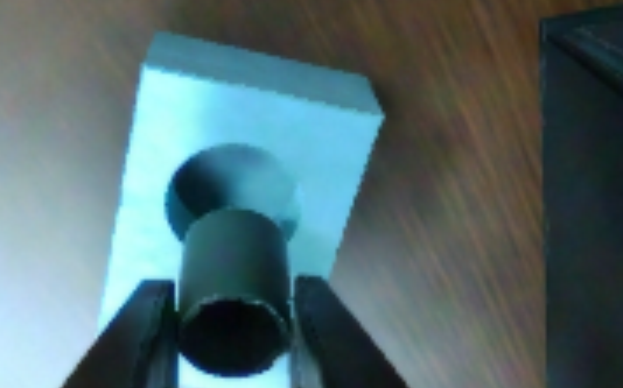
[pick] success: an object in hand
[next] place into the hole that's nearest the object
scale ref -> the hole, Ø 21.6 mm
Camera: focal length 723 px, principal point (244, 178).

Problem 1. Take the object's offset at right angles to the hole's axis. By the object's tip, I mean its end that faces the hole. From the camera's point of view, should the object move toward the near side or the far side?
Toward the near side.
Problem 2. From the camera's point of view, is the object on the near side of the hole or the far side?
The far side.
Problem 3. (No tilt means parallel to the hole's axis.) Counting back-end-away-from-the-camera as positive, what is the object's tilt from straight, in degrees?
6 degrees
